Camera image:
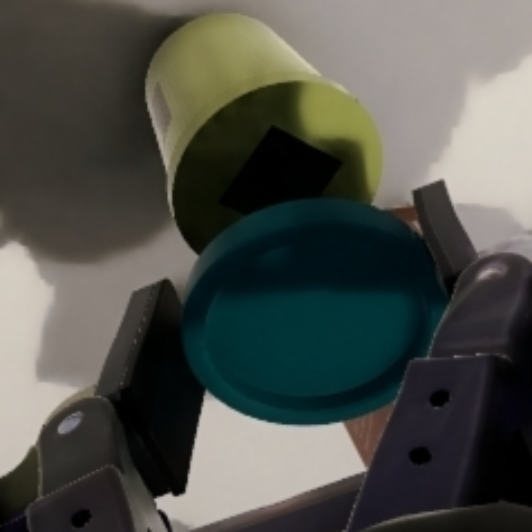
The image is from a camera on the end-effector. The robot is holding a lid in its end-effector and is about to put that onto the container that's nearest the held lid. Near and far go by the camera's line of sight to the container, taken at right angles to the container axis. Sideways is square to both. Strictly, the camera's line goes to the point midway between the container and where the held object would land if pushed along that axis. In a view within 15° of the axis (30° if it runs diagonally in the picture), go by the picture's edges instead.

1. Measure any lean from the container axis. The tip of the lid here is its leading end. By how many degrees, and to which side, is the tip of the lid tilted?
15° to the right
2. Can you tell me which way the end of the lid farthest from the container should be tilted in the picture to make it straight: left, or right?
Right
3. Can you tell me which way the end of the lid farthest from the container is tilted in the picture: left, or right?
Left
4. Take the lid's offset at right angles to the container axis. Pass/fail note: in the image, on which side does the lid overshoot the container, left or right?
Left
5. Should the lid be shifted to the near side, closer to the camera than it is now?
Yes
